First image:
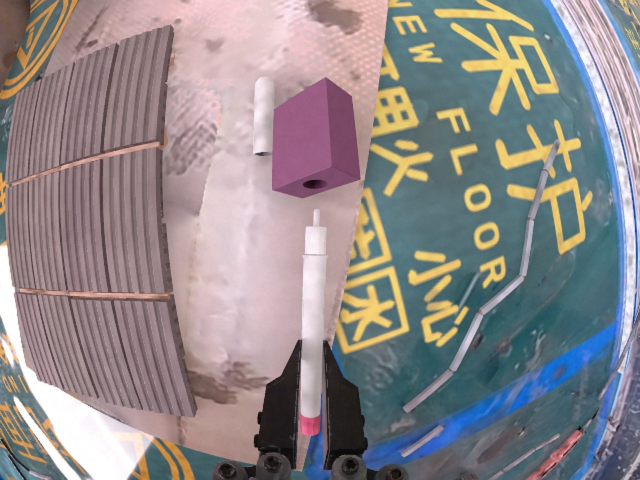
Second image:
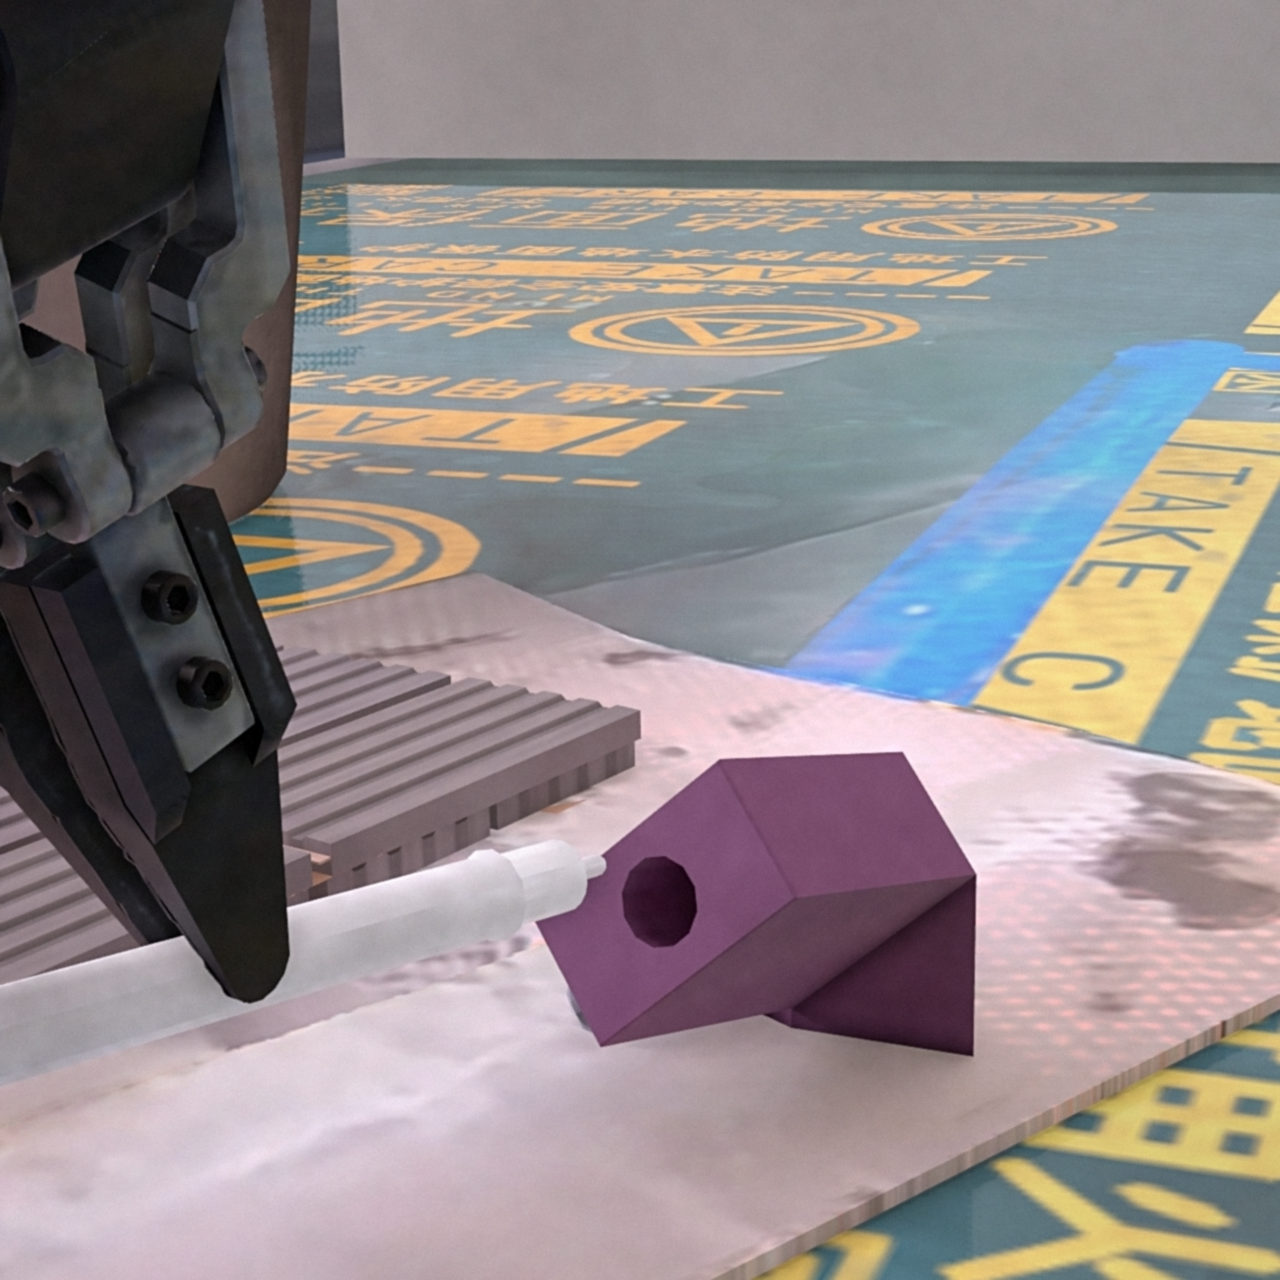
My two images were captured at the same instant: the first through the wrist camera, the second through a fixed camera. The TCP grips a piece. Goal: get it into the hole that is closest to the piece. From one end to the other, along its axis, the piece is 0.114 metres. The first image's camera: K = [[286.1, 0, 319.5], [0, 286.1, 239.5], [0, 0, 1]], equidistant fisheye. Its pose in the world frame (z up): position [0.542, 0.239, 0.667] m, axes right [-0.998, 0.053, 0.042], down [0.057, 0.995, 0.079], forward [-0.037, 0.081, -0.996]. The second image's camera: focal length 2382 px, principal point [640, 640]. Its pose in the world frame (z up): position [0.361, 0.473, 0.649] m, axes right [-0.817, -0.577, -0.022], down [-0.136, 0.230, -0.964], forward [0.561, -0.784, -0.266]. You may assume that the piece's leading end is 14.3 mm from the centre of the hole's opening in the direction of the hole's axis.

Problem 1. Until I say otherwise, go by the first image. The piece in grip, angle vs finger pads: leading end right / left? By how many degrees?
0.8° left

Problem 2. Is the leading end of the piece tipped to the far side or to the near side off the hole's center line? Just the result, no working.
near side

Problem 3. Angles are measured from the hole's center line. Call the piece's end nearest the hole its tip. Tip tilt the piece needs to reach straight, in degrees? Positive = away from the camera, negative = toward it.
+8.4°

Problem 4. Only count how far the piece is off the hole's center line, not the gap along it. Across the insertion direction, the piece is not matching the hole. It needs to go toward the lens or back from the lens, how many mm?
Back from the lens, 6 mm.

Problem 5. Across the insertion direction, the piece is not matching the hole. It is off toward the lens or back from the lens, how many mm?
Toward the lens, 6 mm.

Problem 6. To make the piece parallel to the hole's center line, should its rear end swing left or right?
right

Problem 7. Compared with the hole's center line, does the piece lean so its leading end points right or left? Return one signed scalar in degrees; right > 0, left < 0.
4.2
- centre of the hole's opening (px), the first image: [315, 184]
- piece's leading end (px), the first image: [316, 208]
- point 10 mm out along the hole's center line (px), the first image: [316, 203]
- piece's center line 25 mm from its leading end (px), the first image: [314, 263]
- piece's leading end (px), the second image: [602, 863]
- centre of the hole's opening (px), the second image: [659, 901]
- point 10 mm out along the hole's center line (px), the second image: [616, 907]
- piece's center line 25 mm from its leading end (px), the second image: [470, 901]
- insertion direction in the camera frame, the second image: [0.58, 0.02, 0.81]
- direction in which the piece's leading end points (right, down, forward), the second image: [0.65, -0.12, 0.75]
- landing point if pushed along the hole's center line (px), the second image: [664, 857]
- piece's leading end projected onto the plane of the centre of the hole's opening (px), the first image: [315, 179]

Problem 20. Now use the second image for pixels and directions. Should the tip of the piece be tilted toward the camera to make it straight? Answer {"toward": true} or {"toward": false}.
{"toward": false}
